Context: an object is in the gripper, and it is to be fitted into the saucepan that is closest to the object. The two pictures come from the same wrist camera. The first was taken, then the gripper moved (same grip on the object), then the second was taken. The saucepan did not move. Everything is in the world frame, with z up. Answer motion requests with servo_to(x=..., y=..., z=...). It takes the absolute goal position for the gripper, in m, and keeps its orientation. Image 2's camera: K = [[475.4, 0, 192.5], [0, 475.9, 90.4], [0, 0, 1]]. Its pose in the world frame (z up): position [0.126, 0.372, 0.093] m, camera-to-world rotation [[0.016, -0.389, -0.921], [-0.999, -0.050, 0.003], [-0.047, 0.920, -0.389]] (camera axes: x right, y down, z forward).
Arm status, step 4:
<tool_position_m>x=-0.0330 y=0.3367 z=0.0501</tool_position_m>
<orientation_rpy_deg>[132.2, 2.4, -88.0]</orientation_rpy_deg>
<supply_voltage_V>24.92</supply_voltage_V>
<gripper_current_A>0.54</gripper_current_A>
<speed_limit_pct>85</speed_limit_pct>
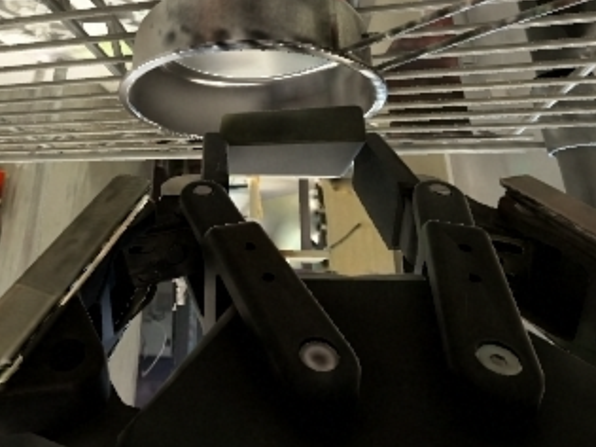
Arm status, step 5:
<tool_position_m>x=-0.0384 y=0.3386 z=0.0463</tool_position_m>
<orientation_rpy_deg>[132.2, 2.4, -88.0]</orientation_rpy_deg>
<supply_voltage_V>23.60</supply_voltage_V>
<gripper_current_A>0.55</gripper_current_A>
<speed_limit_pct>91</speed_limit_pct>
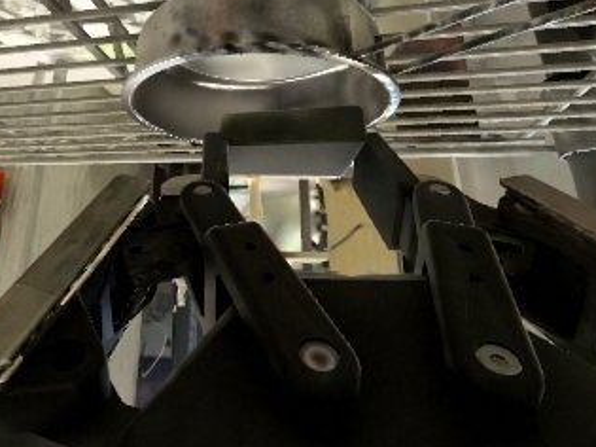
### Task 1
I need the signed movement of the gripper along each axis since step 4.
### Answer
x=-0.0054 y=0.0019 z=-0.0038
